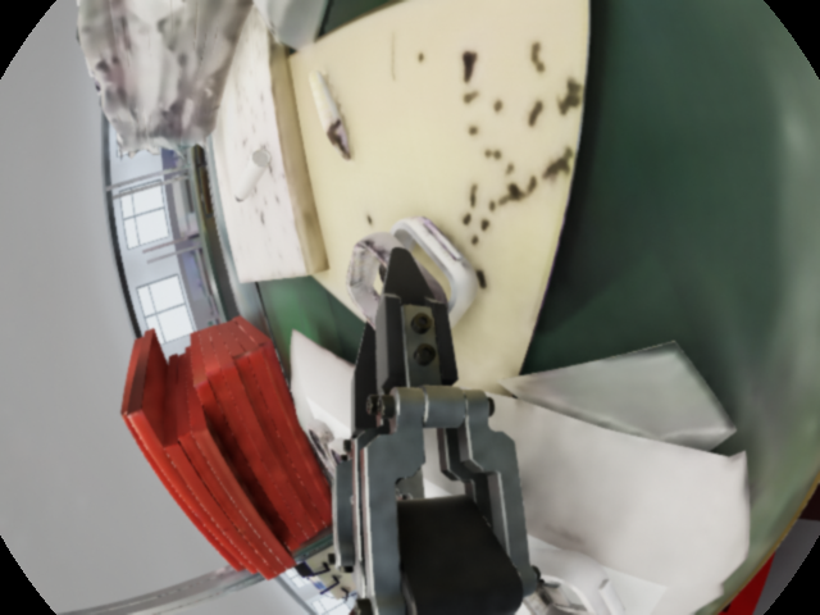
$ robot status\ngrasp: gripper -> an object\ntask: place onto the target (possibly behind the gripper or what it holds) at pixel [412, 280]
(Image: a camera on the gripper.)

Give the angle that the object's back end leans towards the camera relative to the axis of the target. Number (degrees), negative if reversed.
2

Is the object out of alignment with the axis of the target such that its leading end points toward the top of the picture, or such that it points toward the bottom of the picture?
up

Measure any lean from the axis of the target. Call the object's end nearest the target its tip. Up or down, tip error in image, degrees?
Up 7°

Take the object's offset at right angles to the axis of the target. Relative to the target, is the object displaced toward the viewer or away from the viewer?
Away from the viewer

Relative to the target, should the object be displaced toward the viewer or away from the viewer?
Toward the viewer
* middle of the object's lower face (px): (400, 290)
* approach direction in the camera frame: [0.76, -0.30, 0.57]
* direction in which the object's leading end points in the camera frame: [0.71, -0.41, 0.58]
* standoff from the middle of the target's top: 4.8 mm
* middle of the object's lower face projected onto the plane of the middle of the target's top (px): (408, 287)
